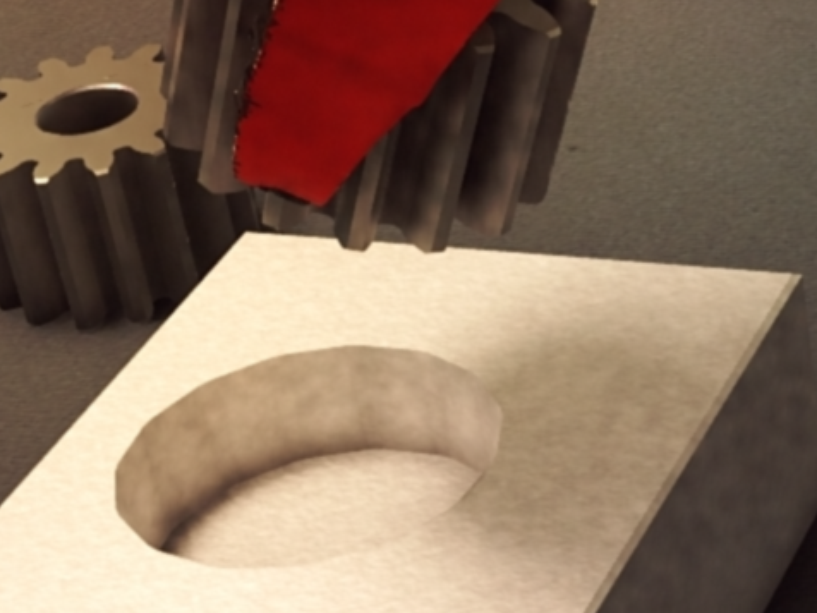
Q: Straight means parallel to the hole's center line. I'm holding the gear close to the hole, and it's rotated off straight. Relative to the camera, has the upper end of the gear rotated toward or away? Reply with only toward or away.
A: toward

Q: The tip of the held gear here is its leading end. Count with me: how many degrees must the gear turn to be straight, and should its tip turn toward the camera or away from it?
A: 10 degrees, toward the camera.

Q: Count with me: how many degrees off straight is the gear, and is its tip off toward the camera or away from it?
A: 10 degrees, away from the camera.

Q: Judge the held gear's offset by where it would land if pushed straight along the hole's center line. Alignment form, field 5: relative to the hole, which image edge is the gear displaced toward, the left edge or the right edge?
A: Right edge

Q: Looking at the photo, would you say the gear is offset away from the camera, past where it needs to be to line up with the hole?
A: No

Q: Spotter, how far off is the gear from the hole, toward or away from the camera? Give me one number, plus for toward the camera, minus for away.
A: +2.5 mm

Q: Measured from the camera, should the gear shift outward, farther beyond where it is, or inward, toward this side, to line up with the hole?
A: Outward

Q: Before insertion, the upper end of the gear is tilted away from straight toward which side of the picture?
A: Right

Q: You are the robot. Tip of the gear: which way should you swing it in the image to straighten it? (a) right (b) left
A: a

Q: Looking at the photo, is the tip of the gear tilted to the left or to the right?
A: To the left.
